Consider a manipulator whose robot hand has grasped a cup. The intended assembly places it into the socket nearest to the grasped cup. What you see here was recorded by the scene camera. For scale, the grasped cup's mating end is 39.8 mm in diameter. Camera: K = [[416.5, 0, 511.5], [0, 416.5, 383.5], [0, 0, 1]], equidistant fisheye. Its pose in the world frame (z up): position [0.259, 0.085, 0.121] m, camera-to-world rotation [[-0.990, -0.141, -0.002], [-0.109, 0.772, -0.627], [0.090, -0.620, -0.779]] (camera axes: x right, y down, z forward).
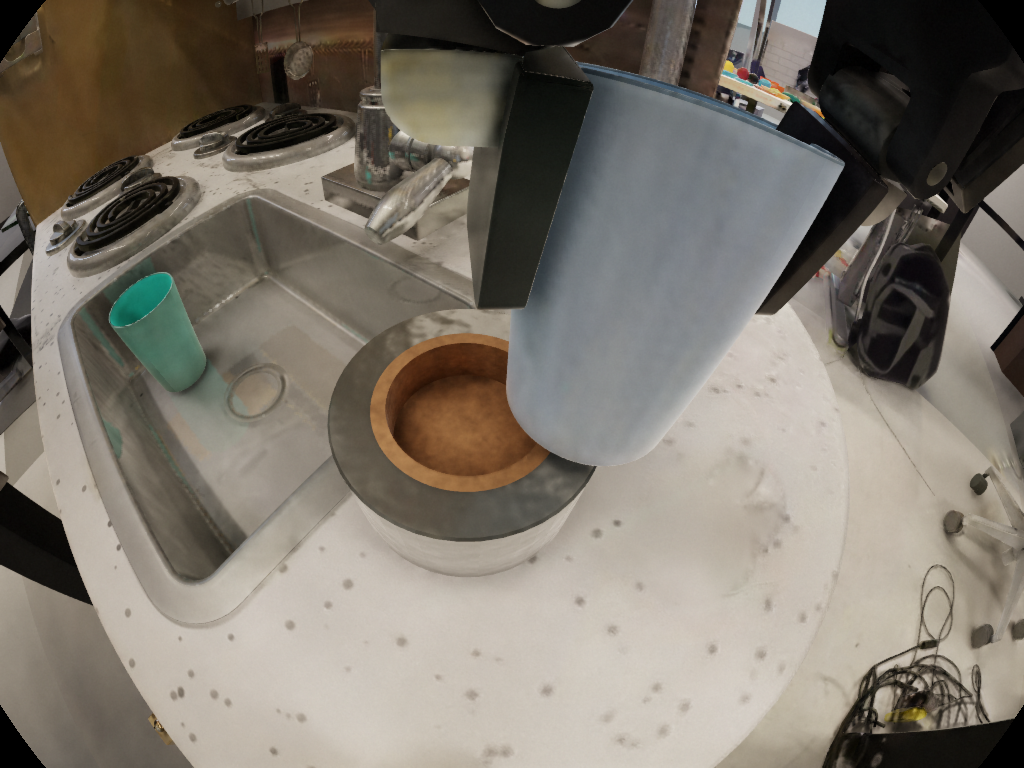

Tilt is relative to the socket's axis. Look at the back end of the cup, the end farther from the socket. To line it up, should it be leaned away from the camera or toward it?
Toward it
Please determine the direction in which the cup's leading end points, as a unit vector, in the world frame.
[0.03, 0.09, -1.00]
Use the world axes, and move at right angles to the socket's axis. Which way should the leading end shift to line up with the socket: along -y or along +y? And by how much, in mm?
-y, 1.6 mm
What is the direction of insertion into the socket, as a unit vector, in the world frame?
[0.00, 0.00, -1.00]
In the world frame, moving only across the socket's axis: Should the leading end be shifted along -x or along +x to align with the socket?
+x
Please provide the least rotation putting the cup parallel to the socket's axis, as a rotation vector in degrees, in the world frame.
[-5, 2, 0]
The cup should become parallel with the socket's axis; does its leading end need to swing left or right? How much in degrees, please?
right, 1.2°
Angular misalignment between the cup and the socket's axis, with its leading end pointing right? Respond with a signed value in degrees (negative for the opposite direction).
-1.2
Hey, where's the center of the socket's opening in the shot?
[466, 402]
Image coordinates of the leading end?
[588, 398]
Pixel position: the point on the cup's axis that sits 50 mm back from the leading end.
[662, 188]
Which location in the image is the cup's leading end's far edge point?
[590, 345]
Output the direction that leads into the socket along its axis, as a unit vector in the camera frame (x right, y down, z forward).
[-0.09, 0.62, 0.78]
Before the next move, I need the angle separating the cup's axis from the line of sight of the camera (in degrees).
45.0°
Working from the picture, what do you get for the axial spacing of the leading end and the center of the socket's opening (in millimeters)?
10.4 mm
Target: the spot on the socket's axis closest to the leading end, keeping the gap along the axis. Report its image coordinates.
[466, 375]
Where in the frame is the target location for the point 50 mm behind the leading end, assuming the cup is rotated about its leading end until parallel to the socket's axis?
[659, 196]
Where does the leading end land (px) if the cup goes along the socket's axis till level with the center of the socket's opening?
[578, 423]
